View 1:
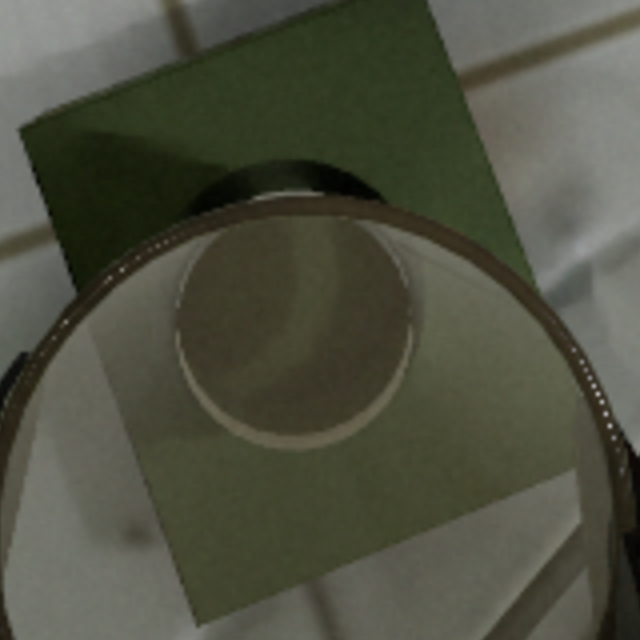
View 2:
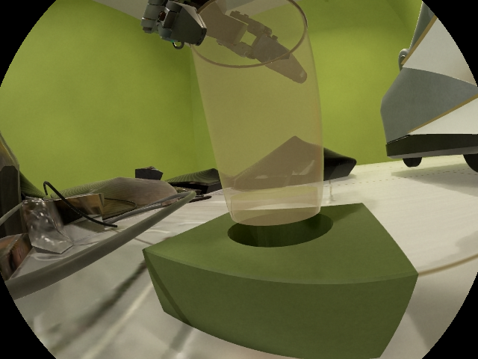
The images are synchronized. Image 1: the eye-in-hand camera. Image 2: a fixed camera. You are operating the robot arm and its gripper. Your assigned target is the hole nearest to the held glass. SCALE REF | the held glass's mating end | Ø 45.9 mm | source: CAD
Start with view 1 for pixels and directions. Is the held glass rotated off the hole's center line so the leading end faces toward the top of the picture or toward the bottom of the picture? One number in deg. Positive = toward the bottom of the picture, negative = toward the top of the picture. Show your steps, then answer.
Leading end at x=294, y=314
50 mm back along its center line: x=300, y=403
If it were straight, that would be at x=303, y=404
The difference has a component of 0.9 px toward the top of the picture
At about 7.91 px/mm, that's 0.9 / 7.91 = 0.1 mm
Its rear end leans asin(0.1 / 50) = 0° that way
=> 0
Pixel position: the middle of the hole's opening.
x=288, y=299
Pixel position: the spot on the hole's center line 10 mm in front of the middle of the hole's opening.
x=289, y=313
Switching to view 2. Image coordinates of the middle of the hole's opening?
x=280, y=225
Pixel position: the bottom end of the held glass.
x=275, y=212
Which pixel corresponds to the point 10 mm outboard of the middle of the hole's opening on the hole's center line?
x=278, y=203
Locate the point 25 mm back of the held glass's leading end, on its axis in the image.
x=269, y=155
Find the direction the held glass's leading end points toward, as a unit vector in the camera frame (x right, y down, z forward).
[0.12, 0.99, 0.02]
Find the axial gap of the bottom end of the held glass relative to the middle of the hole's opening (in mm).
6.2
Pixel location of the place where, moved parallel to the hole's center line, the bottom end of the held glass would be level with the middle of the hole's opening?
x=277, y=225
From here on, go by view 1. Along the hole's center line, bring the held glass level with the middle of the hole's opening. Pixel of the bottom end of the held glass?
x=293, y=305
